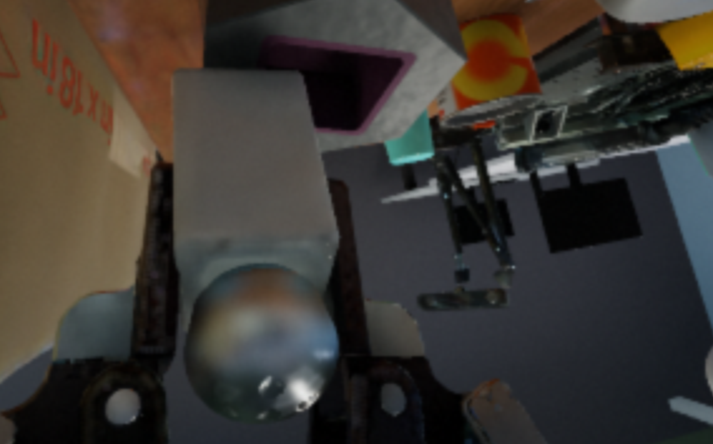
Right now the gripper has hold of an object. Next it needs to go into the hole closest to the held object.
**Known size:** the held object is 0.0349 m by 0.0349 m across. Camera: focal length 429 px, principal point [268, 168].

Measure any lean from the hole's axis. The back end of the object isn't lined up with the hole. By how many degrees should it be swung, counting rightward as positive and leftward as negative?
-7.2°
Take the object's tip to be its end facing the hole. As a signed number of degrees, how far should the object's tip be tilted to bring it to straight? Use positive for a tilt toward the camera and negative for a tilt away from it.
+22.7°
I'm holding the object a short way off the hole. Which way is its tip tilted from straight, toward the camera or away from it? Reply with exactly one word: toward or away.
away
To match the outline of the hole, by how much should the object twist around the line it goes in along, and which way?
Clockwise, 4.0°.
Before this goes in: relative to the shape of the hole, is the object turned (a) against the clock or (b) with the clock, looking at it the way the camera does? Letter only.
a
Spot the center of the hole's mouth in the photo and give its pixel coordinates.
[321, 93]
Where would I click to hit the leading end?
[236, 122]
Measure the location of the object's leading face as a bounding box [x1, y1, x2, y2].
[171, 65, 303, 169]
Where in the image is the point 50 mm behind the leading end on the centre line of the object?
[251, 260]
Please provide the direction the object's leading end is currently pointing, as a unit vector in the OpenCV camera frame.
[-0.12, -0.63, 0.77]
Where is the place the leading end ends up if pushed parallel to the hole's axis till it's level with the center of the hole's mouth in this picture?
[237, 93]
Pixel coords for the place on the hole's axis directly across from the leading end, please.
[323, 122]
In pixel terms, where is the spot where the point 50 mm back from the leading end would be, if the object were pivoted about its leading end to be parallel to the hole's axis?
[230, 300]
